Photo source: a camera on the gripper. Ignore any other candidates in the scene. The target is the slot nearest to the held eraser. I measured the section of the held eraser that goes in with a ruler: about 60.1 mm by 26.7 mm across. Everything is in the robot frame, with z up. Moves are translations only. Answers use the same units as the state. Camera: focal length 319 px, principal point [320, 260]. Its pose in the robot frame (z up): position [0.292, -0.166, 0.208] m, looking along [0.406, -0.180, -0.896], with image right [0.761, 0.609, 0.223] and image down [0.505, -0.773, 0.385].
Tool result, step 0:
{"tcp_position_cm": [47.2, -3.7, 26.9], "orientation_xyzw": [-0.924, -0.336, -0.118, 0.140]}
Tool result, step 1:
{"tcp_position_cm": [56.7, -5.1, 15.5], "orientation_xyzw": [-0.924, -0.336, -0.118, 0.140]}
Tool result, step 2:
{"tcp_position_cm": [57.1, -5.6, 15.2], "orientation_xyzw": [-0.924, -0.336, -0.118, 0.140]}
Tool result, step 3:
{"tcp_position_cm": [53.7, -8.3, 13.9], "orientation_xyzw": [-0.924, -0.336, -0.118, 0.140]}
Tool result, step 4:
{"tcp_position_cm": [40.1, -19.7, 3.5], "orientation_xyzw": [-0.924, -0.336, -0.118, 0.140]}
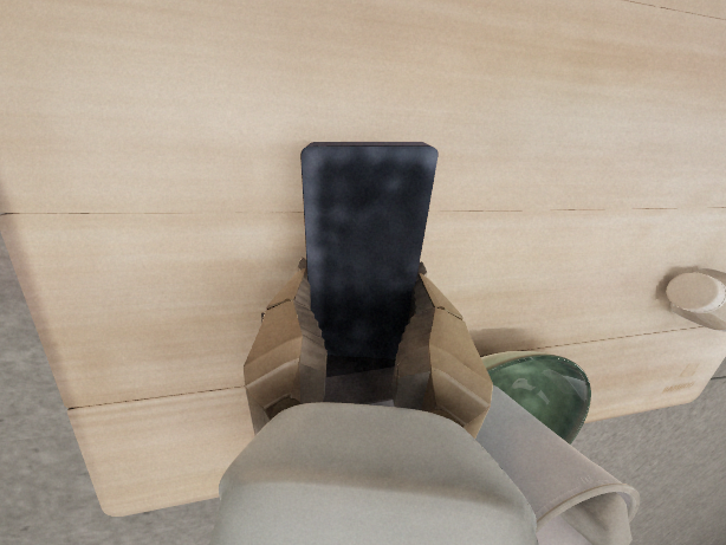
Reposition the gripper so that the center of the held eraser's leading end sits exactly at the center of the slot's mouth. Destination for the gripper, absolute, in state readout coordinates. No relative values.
[40.2, -20.2, 4.2]
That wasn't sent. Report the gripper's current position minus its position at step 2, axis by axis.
[-17.0, -14.1, -11.7]
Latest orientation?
[-0.924, -0.336, -0.118, 0.140]
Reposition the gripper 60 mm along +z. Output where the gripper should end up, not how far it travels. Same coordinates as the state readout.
[40.1, -19.7, 9.5]
